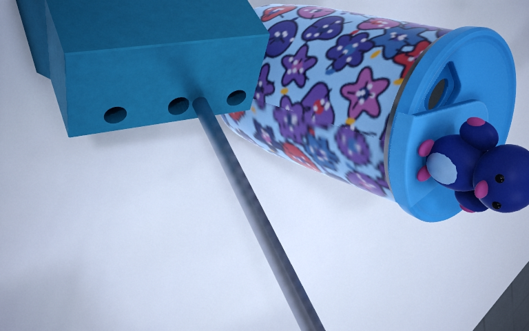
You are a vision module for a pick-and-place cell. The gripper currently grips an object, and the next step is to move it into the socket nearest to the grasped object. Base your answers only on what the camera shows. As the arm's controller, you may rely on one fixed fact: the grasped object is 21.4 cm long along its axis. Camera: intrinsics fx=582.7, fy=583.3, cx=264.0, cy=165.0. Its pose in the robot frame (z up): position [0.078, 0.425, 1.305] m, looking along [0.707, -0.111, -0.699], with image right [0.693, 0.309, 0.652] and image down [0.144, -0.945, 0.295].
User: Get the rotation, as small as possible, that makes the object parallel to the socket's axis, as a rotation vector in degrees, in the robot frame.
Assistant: [6, 6, 3]
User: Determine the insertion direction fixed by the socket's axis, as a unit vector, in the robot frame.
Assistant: [0.00, 0.51, -0.86]
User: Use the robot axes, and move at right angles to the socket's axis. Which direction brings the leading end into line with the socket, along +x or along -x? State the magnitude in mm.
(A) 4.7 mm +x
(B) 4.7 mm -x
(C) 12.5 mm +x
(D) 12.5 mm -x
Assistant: B
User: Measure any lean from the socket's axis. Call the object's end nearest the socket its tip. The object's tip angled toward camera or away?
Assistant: away
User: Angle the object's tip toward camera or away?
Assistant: toward
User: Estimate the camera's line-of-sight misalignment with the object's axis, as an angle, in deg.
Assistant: 40
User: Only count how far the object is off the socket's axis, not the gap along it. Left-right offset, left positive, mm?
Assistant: -7.8 mm
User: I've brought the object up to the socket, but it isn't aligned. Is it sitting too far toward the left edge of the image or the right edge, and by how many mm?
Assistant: The right edge, 7.8 mm
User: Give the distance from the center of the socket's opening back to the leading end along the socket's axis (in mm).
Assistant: 3.1
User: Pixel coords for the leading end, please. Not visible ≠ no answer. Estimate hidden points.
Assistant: x=199, y=102
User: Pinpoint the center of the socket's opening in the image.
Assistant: x=178, y=106
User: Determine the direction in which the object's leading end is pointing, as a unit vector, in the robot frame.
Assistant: [0.12, 0.42, -0.90]
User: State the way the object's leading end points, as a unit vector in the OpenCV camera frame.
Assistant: [-0.38, -0.64, 0.67]
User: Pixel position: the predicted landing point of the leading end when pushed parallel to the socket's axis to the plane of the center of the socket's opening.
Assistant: x=196, y=97
